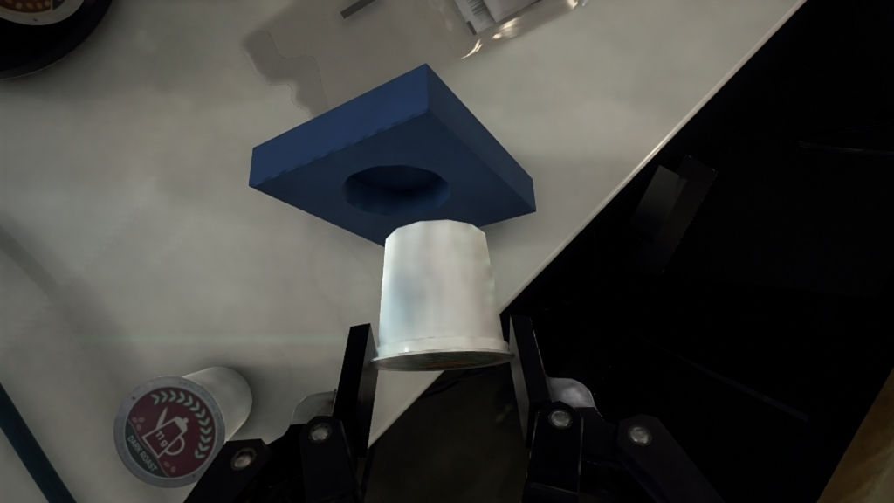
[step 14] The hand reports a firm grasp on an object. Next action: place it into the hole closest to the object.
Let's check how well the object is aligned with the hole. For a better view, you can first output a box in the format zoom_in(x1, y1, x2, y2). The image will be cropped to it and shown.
zoom_in(190, 90, 550, 450)
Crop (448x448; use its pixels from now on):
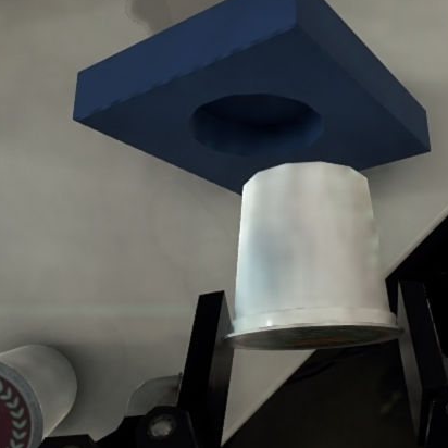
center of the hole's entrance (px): (256, 128)
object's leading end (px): (305, 185)
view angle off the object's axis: 68°
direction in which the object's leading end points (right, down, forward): [-0.05, -0.94, 0.35]
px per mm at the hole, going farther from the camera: 1.6
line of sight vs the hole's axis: 62°
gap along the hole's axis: 15 mm
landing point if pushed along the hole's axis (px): (304, 140)
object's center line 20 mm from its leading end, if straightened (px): (308, 249)
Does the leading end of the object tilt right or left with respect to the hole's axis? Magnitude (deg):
0°
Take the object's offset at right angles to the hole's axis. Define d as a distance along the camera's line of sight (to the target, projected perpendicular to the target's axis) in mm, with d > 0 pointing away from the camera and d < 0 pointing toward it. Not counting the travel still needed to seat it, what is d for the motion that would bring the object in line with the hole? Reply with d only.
-9
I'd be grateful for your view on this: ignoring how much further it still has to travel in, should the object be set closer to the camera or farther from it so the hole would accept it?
closer
